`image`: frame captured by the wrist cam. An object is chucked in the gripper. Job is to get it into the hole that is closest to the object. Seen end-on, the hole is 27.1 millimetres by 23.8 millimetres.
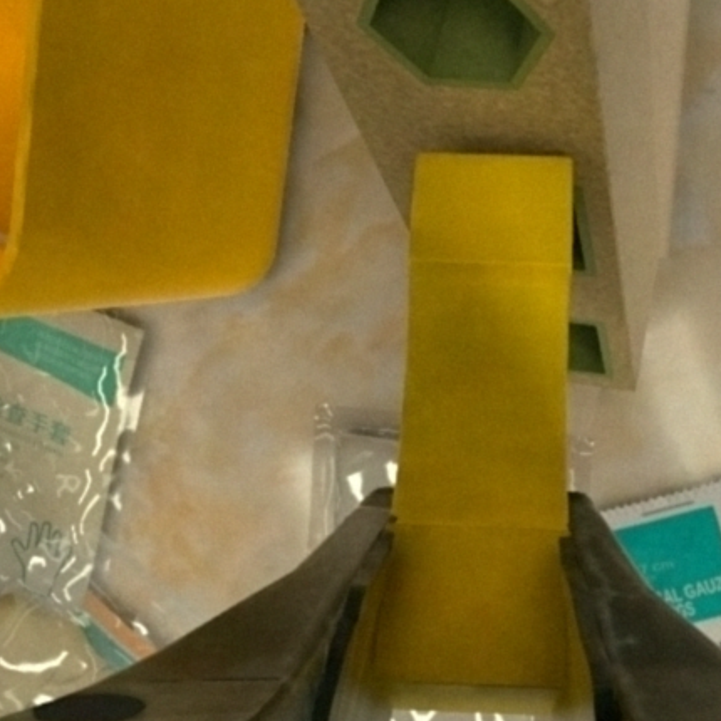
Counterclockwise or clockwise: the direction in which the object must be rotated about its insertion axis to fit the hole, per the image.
counterclockwise
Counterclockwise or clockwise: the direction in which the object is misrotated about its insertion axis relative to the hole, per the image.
clockwise
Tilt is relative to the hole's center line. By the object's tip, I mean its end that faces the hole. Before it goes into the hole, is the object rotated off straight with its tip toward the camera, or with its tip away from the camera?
It's rotated with its tip away from the camera.
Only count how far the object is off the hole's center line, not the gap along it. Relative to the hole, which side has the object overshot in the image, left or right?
Left
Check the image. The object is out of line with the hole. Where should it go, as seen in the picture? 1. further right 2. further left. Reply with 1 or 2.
1
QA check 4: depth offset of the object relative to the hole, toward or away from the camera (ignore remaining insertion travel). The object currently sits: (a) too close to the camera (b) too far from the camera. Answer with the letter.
a
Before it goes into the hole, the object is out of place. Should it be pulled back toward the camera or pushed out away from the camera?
Pushed out
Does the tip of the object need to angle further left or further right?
Further right
